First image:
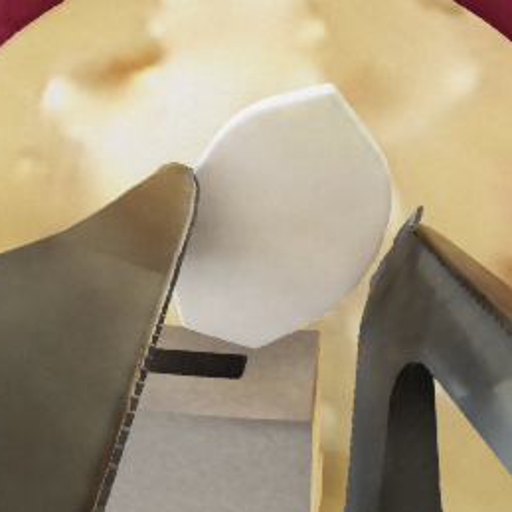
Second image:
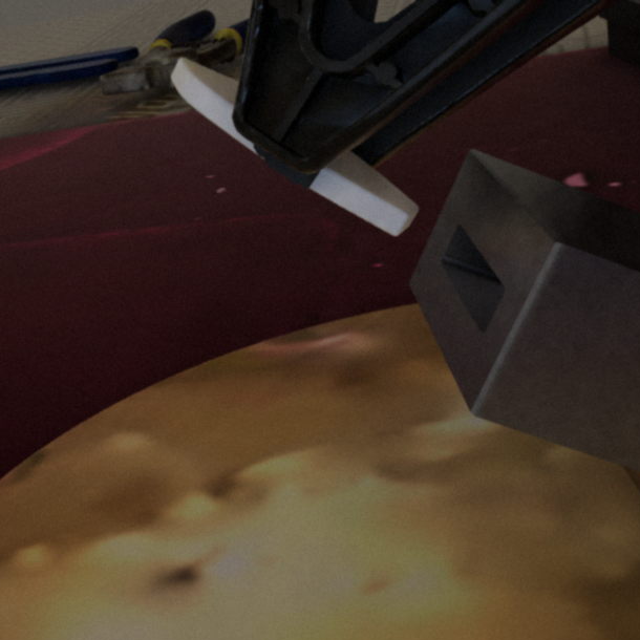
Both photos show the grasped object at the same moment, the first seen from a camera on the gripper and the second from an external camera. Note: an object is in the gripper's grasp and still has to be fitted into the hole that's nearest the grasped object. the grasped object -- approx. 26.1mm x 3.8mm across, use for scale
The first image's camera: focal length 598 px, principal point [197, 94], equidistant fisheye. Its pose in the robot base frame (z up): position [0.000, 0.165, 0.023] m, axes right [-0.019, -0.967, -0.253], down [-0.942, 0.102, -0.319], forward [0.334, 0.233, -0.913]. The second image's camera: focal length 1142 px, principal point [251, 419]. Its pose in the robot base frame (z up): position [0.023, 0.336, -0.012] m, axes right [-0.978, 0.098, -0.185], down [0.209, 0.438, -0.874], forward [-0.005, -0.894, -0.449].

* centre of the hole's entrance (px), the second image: [469, 275]
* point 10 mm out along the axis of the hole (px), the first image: [147, 308]
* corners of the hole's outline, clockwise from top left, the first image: [80, 340], [248, 353], [242, 379], [64, 362]

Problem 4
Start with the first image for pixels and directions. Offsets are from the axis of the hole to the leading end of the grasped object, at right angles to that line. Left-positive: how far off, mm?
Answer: -9.9 mm

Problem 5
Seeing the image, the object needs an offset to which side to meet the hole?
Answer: The left
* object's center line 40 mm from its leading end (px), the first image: [338, 102]
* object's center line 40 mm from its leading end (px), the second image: [186, 72]
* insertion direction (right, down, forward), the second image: [0.94, 0.30, 0.18]
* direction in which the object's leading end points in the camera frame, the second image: [0.79, 0.58, -0.18]

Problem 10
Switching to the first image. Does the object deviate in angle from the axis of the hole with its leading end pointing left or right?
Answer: left
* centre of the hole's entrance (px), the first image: [155, 360]

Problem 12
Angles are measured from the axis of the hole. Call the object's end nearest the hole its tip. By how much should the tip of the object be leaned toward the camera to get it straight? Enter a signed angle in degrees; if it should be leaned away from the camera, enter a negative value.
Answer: 17°

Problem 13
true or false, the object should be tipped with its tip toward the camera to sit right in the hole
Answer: true
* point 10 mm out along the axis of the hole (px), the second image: [400, 250]
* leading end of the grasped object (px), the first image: [217, 333]

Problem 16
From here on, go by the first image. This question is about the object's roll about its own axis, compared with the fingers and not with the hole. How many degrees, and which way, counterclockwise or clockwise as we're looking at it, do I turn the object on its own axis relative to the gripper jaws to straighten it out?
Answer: 5 degrees counterclockwise

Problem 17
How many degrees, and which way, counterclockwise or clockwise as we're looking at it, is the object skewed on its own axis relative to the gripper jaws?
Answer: 5 degrees clockwise

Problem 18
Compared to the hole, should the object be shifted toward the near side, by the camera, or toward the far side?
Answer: Toward the far side, 4.7 mm.
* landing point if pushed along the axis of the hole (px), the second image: [458, 241]
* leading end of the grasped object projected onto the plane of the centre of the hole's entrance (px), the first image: [221, 370]
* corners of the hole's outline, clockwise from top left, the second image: [458, 222], [506, 289], [482, 337], [439, 263]
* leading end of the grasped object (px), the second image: [411, 224]
